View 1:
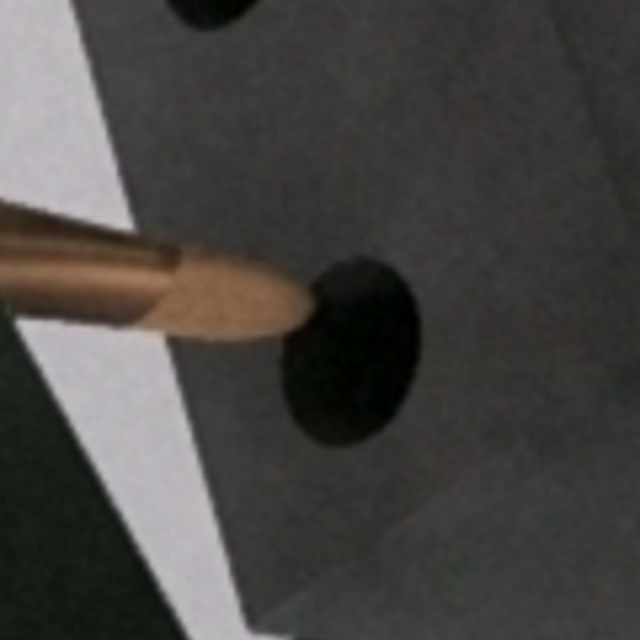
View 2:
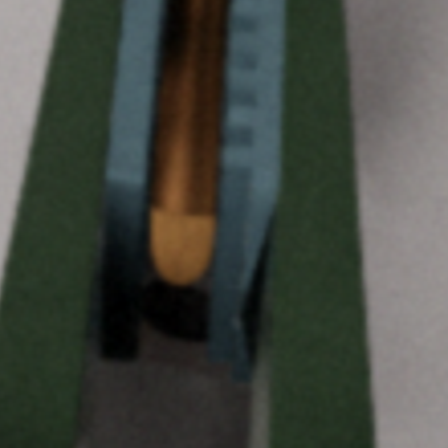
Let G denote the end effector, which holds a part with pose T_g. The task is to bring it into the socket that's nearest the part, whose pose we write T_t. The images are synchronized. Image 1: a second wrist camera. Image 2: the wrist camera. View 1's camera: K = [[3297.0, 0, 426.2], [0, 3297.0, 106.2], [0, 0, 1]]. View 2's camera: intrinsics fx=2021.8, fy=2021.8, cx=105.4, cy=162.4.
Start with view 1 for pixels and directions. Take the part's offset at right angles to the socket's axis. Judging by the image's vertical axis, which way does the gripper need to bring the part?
Down
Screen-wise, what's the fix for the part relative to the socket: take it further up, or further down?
Take it further down on the screen.
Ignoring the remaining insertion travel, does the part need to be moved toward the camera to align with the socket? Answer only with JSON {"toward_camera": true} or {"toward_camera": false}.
{"toward_camera": true}
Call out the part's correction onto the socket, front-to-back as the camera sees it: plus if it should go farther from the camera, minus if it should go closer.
-2 mm
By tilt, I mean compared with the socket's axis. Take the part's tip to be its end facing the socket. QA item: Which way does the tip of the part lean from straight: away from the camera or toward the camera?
The tip leans 15° toward the camera.
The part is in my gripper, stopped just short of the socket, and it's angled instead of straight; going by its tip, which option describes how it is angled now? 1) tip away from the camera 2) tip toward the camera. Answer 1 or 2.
2
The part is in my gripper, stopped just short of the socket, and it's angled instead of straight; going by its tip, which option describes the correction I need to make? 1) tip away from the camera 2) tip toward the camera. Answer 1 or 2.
1
